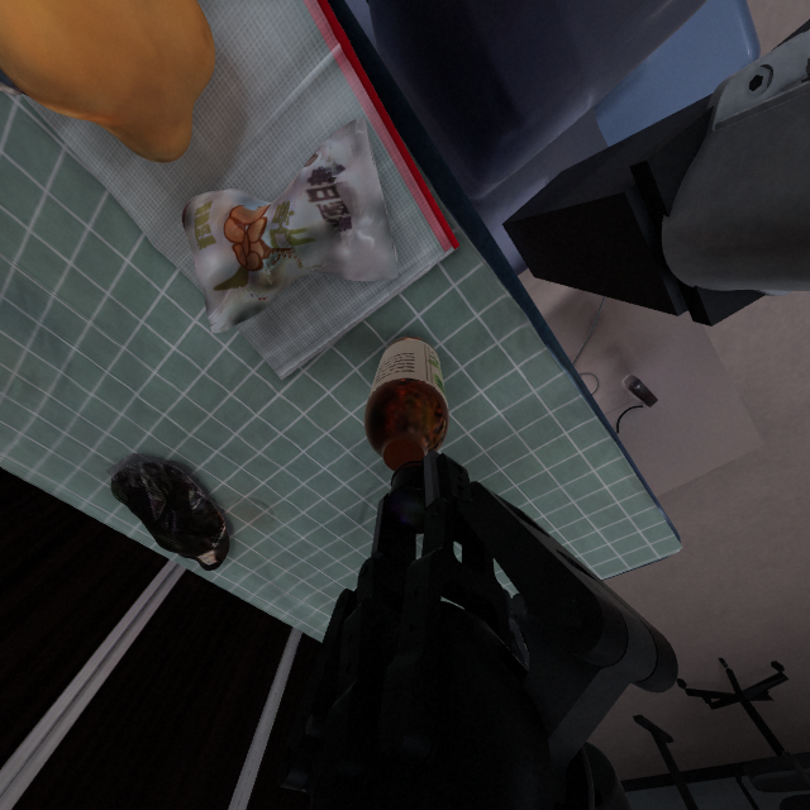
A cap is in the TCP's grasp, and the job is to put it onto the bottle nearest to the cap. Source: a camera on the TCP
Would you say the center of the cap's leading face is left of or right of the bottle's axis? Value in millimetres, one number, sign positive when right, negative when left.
10
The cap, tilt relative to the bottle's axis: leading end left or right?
Right
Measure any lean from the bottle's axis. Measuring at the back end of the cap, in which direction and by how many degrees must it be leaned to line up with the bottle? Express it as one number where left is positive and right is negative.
-8°
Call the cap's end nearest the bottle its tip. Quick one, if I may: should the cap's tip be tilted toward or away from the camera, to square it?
Toward
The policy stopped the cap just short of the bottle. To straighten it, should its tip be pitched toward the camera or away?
Its tip should be pitched toward the camera.
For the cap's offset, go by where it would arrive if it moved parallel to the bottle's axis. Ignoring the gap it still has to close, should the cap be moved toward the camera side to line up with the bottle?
Yes
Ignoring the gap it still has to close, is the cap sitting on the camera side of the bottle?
No
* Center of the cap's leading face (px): [420, 485]
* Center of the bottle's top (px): [403, 457]
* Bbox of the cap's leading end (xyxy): [391, 460, 450, 509]
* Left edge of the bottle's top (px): [382, 456]
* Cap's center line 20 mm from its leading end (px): [415, 510]
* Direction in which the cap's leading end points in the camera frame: [0.18, -0.38, 0.91]
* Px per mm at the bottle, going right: 1.6
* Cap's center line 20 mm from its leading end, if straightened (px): [421, 514]
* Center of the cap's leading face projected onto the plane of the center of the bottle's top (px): [420, 460]
